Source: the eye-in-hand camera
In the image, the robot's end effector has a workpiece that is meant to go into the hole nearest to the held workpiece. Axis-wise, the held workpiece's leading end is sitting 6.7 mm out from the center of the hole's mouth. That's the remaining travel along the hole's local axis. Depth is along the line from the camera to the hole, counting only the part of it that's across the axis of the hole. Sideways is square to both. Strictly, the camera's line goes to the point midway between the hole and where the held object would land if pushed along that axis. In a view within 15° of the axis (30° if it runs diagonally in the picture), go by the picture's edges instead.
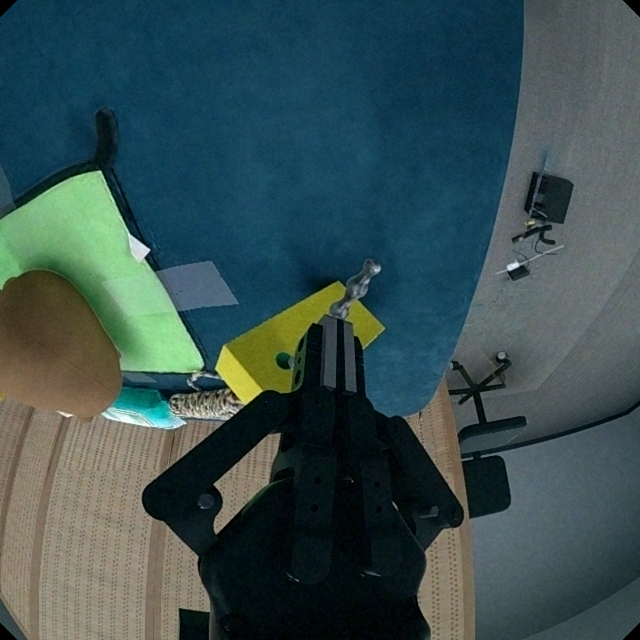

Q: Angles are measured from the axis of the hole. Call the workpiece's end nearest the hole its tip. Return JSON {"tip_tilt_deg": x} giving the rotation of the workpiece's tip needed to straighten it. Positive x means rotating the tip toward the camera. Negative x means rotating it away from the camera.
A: {"tip_tilt_deg": -1.5}

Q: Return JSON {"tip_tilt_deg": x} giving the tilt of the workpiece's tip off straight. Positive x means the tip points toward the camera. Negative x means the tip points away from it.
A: {"tip_tilt_deg": 1.5}

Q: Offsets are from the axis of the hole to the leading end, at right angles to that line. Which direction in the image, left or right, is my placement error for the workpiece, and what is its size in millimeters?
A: Right, 6.3 mm

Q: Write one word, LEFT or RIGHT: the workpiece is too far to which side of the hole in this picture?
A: RIGHT

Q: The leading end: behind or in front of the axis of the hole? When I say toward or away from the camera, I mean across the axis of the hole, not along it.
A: in front

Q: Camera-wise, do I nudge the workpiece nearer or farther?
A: farther
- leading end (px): (295, 364)
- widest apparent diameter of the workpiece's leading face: 16 px
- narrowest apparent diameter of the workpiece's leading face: 13 px
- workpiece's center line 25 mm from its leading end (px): (313, 341)
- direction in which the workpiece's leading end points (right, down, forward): [-0.44, 0.59, 0.68]
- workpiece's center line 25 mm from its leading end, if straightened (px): (313, 342)
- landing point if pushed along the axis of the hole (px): (291, 369)
